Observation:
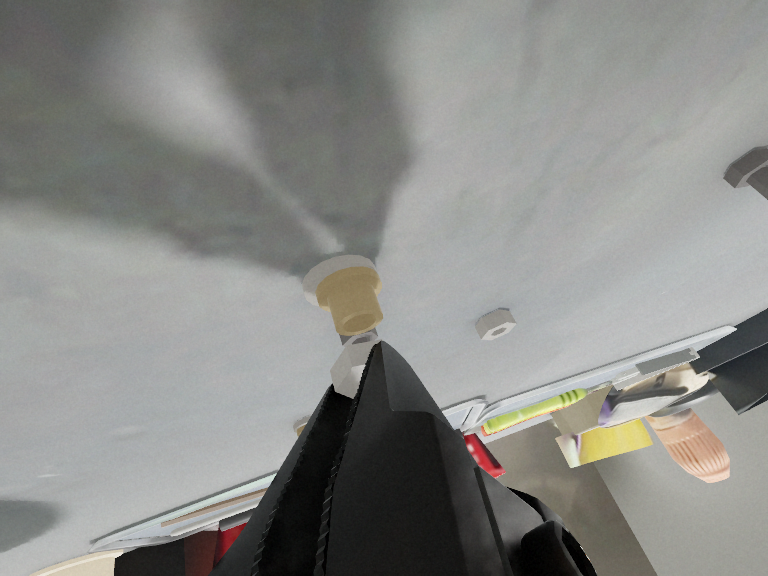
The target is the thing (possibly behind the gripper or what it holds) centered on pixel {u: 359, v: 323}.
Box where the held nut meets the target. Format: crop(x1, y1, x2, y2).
crop(280, 280, 420, 420)
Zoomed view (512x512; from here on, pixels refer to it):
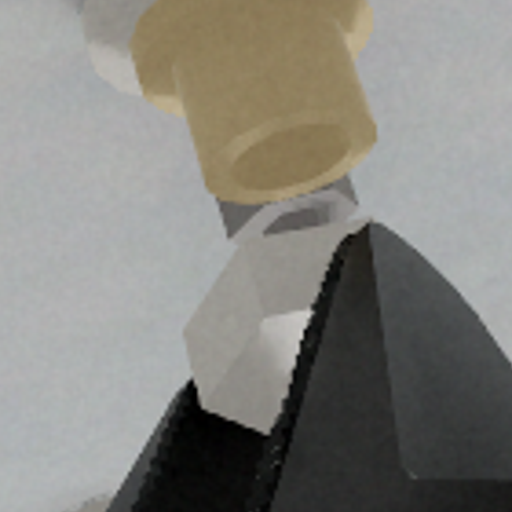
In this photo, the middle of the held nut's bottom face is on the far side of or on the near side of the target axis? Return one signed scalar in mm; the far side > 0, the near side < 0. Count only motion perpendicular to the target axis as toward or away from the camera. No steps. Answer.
-0.5
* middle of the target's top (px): [292, 158]
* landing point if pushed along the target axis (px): [263, 164]
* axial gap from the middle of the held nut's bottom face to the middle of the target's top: 8.5 mm
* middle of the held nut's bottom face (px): [308, 305]
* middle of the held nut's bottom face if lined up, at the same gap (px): [338, 298]
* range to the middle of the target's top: 7.6 cm
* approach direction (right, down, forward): [-0.32, -0.81, 0.50]
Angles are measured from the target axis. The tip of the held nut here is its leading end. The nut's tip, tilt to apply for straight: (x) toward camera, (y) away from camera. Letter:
x
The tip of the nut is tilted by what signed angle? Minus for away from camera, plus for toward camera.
-19°
